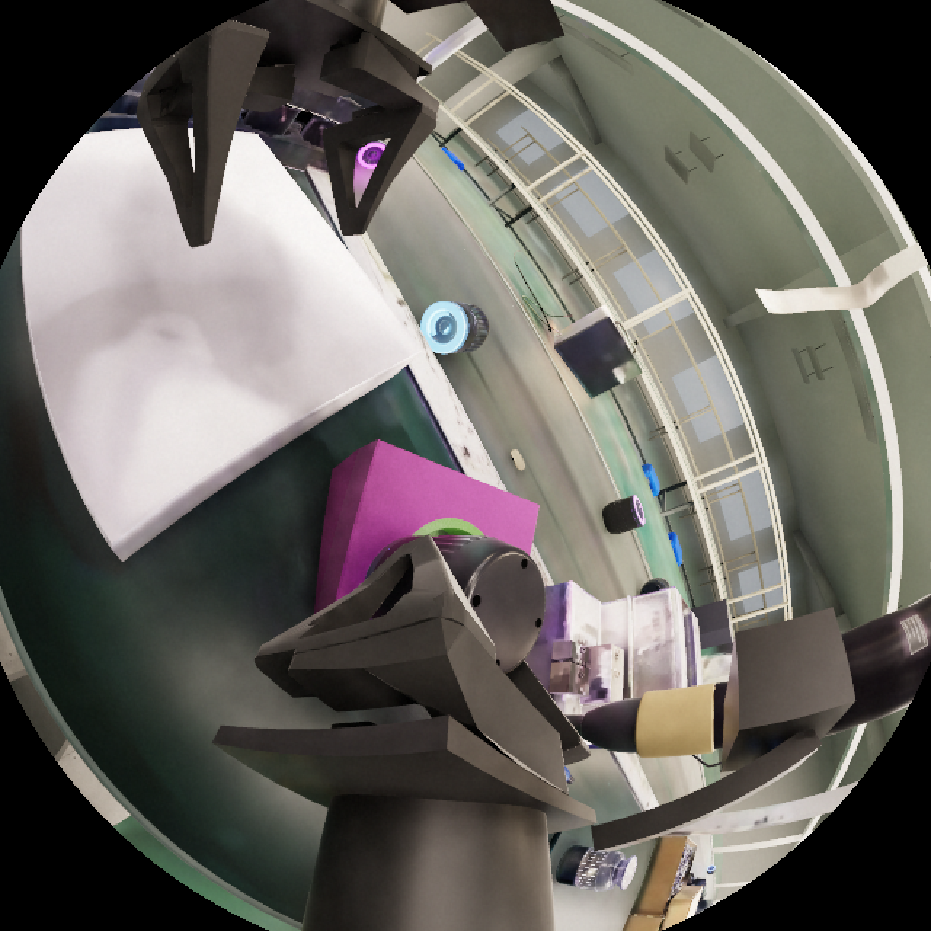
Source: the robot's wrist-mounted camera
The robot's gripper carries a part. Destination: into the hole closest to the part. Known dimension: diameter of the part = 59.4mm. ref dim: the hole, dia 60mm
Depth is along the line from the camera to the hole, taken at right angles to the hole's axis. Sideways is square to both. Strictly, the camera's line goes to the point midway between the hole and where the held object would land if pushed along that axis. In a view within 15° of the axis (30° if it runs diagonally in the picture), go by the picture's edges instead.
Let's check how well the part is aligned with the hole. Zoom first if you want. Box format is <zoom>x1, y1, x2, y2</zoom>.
<zoom>210, 430, 550, 770</zoom>
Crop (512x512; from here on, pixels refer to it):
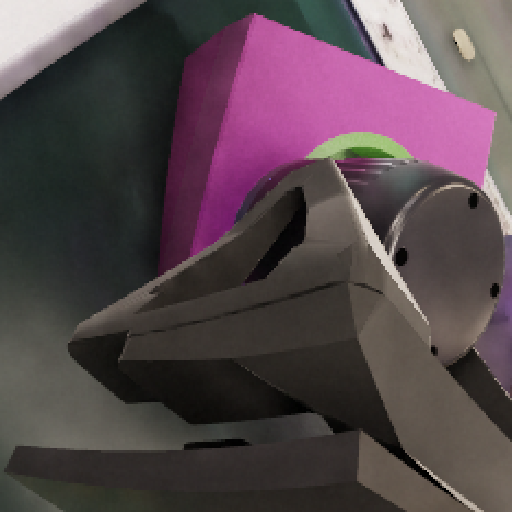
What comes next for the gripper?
Tilt the part's tail end 5 degrees down in the image and 7 degrees towards the camera, pivoting on its leading end. Move the part 13.4 mm up in the image and 25.9 mm away from the camera. Then push it straight in.
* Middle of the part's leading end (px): [303, 242]
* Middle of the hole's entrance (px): [360, 224]
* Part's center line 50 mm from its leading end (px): [412, 268]
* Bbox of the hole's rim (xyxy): [289, 146, 421, 299]
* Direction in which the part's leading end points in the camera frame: [-0.70, 0.13, 0.71]
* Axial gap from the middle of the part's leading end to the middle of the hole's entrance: 9.3 mm
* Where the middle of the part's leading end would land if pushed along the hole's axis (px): [291, 237]
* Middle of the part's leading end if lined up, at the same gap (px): [374, 228]
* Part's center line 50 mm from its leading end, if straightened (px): [391, 280]
